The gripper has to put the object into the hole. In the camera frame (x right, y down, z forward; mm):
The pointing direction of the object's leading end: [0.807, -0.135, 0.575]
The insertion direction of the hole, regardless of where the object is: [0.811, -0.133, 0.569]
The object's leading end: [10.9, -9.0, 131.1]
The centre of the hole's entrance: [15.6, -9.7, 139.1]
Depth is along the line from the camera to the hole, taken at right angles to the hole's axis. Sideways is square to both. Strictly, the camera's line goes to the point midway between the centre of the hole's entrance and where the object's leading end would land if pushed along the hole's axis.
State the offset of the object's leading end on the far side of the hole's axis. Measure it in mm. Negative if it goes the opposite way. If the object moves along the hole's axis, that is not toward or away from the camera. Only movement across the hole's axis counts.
-3.9
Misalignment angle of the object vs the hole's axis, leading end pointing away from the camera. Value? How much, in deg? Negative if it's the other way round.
0
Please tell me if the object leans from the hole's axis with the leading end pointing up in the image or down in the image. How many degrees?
0 deg
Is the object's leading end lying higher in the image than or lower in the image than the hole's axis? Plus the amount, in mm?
higher, 0.4 mm
